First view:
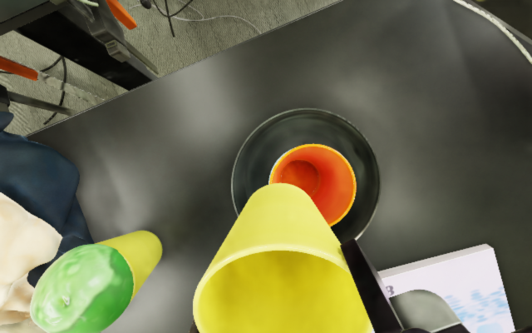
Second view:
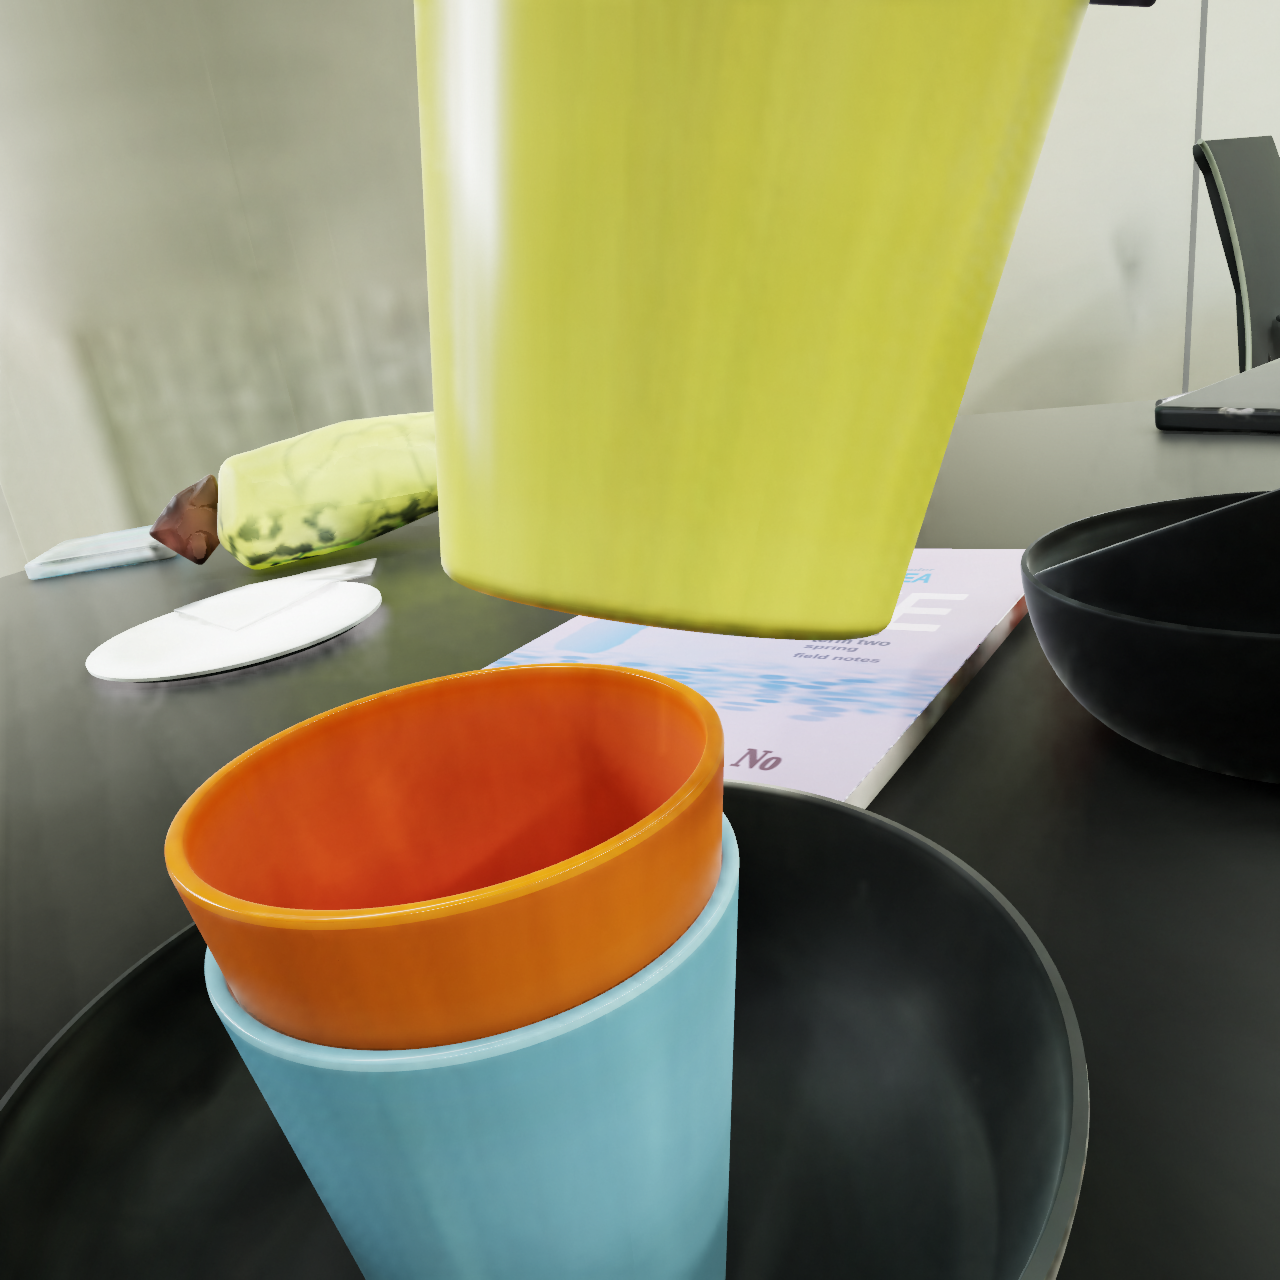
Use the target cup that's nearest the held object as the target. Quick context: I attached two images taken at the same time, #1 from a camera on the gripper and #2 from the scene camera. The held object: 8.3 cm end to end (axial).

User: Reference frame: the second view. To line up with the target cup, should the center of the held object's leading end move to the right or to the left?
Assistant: Left
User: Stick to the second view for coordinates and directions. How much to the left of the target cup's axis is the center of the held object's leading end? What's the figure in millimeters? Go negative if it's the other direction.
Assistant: -31.4
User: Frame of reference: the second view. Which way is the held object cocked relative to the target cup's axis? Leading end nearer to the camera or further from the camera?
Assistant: Nearer
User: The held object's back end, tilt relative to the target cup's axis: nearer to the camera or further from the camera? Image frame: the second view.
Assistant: Further
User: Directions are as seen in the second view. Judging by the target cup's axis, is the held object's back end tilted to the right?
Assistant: Yes
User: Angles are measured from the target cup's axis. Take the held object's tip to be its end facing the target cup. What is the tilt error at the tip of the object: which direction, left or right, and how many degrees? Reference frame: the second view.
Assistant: Left, 17°
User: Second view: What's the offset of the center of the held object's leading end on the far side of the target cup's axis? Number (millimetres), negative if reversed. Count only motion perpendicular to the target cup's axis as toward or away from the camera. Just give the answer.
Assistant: -16.3
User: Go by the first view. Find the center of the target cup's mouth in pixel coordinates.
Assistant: (312, 187)
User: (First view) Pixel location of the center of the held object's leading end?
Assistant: (279, 213)
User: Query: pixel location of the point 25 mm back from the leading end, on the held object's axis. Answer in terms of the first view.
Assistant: (280, 233)
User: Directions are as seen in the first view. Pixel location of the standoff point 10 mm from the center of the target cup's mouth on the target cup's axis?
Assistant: (315, 189)
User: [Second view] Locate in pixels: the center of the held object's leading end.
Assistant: (663, 600)
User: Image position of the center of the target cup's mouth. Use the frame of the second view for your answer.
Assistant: (452, 759)
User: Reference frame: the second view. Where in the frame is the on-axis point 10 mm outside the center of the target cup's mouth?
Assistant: (438, 695)
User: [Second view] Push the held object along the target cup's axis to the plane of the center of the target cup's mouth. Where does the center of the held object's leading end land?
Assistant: (687, 763)
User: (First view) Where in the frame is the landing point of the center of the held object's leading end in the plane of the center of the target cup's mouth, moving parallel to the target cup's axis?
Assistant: (278, 207)
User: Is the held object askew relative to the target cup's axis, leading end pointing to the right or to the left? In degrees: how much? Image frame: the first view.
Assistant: Right, 2°
